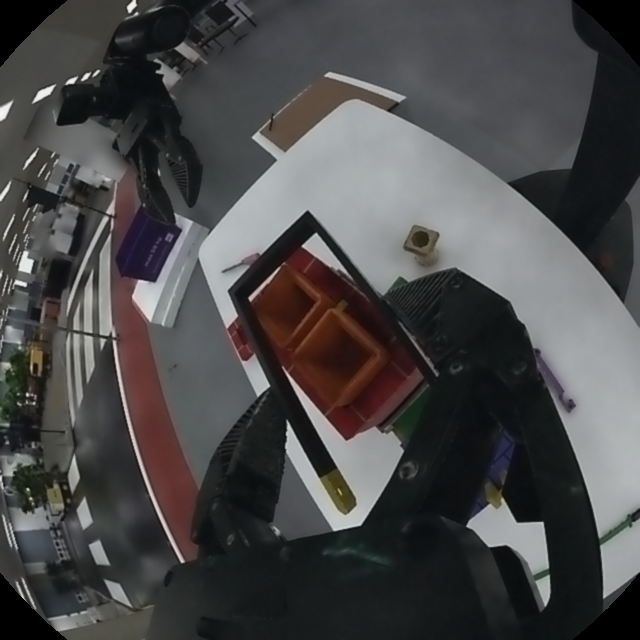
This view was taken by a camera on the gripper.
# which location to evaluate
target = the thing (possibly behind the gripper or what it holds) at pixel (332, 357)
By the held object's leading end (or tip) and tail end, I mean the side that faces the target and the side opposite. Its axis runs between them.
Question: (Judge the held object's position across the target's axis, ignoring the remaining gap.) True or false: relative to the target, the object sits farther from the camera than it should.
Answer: False

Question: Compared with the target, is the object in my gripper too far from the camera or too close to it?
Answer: It's too close to the camera.

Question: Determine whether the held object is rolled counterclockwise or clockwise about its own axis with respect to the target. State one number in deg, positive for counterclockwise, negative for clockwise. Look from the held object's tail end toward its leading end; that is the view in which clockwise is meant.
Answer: -12

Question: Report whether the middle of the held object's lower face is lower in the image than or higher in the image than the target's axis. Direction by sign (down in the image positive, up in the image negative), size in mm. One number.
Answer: -2.2

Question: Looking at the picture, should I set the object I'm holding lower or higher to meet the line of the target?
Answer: lower
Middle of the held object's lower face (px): (335, 353)
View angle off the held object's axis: 26°
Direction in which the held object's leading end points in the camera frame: [0.49, 0.18, 0.86]
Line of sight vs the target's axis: 27°
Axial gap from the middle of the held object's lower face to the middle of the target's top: 2.0 mm
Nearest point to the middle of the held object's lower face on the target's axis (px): (330, 356)
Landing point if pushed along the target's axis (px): (337, 354)
